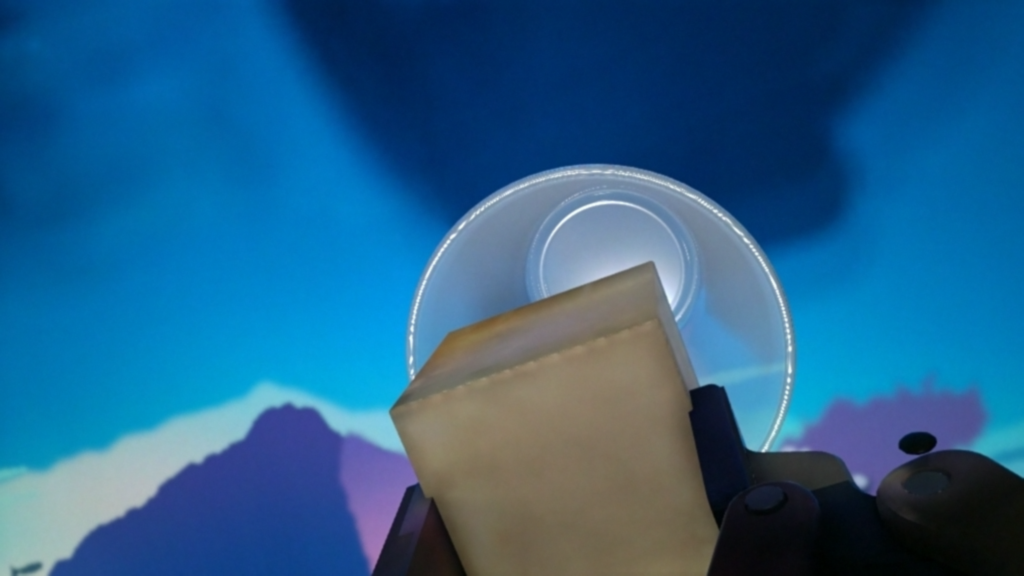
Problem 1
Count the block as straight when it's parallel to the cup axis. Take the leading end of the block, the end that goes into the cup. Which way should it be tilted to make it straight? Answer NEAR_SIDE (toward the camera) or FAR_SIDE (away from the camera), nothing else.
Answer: FAR_SIDE
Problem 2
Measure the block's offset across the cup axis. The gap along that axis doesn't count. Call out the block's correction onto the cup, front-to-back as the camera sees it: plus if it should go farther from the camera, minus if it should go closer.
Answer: -7.8 mm
